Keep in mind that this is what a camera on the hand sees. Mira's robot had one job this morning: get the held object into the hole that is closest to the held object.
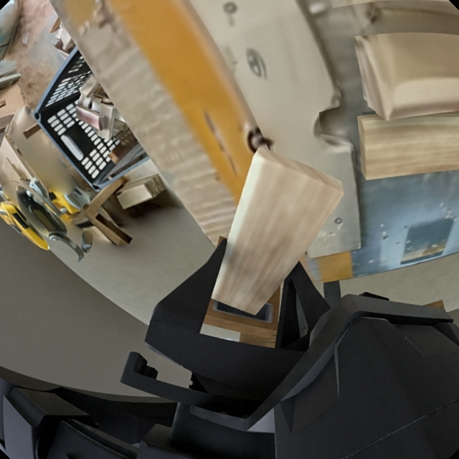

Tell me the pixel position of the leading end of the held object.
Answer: (234,301)

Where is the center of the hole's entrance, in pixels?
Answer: (244,307)

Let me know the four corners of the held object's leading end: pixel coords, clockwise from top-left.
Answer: (214,286), (258,303), (255,315), (208,297)

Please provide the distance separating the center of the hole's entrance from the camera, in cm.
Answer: 21.8 cm

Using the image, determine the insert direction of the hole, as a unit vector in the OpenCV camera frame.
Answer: [-0.21, 0.65, 0.73]

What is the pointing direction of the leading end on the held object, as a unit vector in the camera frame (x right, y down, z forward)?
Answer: [-0.21, 0.68, 0.71]

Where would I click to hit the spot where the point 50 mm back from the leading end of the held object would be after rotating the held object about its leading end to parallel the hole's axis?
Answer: (249,276)

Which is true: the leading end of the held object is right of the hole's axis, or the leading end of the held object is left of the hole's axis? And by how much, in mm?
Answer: left, 9.9 mm

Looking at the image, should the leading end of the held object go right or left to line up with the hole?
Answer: right

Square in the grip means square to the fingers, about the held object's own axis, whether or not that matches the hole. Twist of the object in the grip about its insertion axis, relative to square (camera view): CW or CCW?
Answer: CW

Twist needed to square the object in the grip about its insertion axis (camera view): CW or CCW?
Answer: CCW

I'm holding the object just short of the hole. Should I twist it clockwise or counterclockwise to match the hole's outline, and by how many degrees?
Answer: Counterclockwise, 9 degrees.

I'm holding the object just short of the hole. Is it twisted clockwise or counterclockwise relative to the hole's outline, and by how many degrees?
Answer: Clockwise, 9 degrees.

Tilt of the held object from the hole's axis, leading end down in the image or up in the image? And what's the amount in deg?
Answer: down, 2°

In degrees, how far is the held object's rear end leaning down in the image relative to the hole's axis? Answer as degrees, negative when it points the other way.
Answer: -2

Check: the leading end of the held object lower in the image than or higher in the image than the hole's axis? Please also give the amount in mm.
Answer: higher, 5.3 mm

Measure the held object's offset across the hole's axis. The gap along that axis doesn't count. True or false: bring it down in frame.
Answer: True
